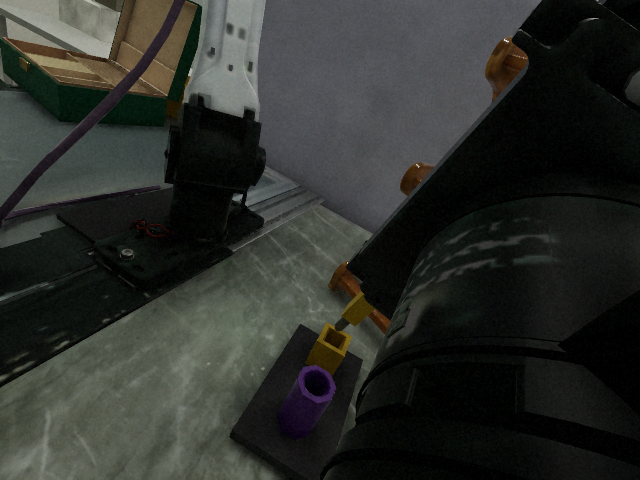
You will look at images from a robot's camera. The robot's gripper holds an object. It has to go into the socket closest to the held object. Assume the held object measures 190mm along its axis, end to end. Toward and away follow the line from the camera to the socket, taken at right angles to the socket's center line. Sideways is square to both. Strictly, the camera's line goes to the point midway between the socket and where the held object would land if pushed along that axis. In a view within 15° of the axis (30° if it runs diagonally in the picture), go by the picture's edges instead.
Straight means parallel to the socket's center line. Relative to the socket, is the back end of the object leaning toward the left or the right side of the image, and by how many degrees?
Toward the right side, 12 degrees
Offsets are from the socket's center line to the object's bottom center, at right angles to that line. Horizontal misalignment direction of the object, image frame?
left
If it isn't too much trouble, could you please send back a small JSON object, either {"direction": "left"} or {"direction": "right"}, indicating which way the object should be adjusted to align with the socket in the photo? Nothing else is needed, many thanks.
{"direction": "right"}
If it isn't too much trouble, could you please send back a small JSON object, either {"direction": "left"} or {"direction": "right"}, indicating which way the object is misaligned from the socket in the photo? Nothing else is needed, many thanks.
{"direction": "left"}
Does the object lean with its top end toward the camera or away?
toward
